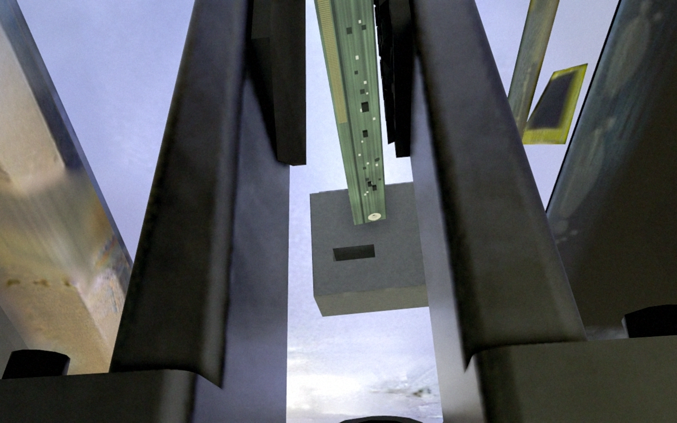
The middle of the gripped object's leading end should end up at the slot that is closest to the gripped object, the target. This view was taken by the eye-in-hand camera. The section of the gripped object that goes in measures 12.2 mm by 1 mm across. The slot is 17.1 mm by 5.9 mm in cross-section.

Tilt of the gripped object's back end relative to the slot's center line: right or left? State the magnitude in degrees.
0 deg

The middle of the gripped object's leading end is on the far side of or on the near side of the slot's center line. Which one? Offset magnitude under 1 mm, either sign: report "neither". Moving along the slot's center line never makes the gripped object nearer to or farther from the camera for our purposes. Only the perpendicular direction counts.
neither

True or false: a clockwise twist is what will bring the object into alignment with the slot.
True

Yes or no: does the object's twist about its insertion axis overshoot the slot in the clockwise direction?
No

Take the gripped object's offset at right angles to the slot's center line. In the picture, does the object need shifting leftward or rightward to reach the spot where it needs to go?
It needs shifting leftward.

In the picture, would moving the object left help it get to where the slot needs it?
Yes

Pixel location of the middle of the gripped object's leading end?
[370, 220]

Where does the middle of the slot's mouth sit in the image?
[353, 252]

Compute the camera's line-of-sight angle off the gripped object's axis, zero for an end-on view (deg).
29 deg

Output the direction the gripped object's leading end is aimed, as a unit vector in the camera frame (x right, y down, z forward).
[0.11, 0.49, 0.86]

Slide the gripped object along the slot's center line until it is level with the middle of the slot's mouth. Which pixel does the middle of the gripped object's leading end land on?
[374, 248]

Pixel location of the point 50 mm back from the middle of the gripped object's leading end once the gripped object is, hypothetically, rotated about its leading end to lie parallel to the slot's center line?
[359, 136]
